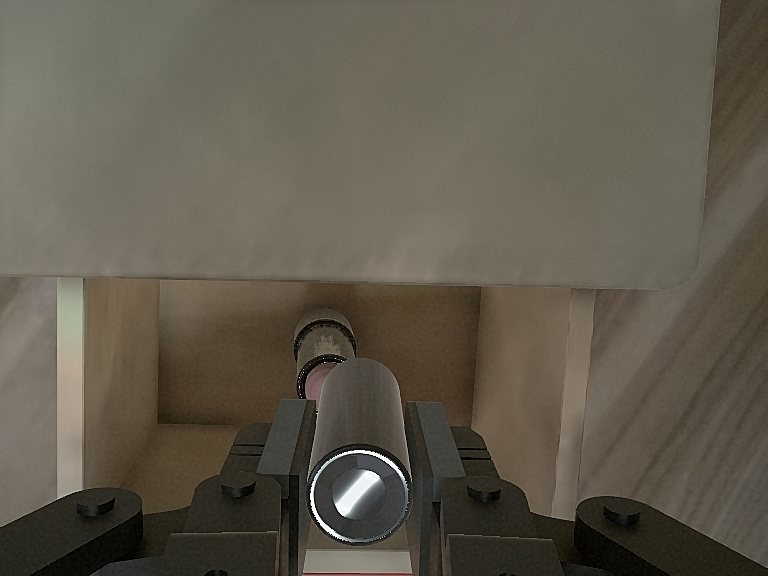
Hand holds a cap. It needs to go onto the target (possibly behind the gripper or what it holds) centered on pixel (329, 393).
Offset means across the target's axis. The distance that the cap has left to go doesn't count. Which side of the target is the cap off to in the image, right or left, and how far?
Right, 7.0 mm
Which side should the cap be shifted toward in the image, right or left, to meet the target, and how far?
Left, 7.0 mm
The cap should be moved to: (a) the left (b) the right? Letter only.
a
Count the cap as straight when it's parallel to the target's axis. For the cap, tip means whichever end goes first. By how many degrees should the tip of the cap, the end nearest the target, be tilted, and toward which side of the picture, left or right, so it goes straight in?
3.9° to the left
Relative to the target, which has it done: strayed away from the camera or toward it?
away
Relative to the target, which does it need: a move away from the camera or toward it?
toward
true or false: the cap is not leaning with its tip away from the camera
true
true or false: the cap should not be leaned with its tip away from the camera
false
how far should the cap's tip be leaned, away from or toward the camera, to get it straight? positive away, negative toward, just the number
+1.6°
